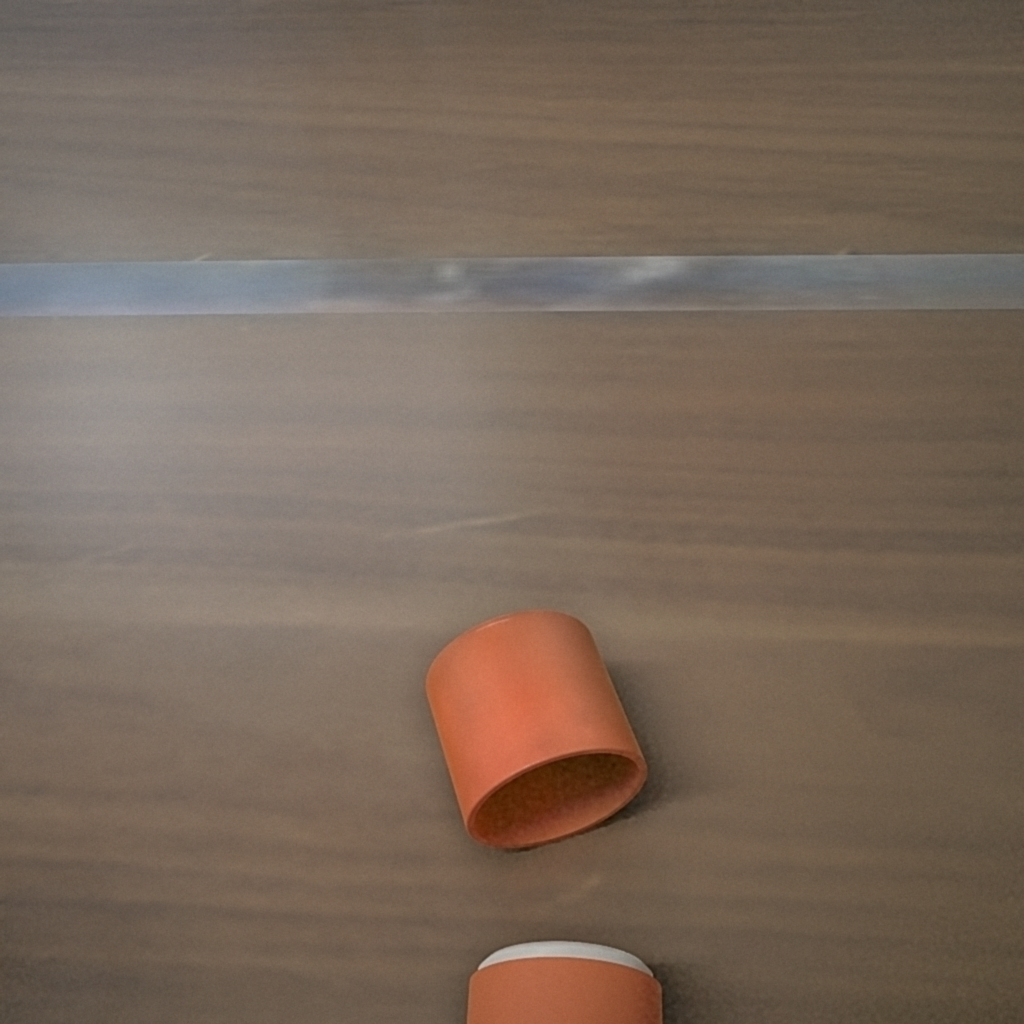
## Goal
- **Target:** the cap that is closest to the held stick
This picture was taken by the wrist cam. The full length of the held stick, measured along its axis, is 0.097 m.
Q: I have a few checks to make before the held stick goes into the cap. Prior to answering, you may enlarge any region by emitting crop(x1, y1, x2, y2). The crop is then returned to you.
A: crop(290, 594, 720, 1024)
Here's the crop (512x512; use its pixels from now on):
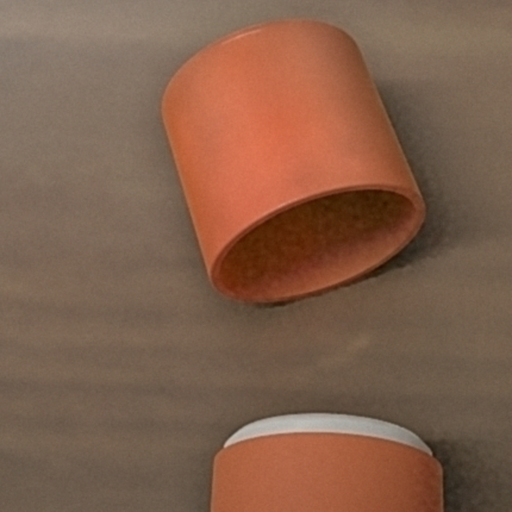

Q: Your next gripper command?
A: Swing the held stick's tail end 19.7° right, pivoting on its leading end. Move the held stick 6 mm right and 1 mm away from the camera. Then guide it straight in.

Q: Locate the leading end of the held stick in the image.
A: [328, 444]

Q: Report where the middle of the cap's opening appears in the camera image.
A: [319, 246]

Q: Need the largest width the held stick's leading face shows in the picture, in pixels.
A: 208

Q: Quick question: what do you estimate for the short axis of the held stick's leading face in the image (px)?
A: 64

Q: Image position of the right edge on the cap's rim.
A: [417, 211]

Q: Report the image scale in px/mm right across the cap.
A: 8.3

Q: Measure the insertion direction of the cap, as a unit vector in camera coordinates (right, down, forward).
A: [-0.29, -0.74, 0.61]

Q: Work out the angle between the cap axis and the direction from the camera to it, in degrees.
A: 66.0

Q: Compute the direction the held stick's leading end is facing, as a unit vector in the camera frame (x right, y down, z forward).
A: [0.05, -0.79, 0.61]

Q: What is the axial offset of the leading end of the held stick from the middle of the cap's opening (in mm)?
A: 23

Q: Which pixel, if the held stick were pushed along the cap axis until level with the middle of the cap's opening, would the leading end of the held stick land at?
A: [267, 260]

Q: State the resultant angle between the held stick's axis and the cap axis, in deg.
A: 19.8
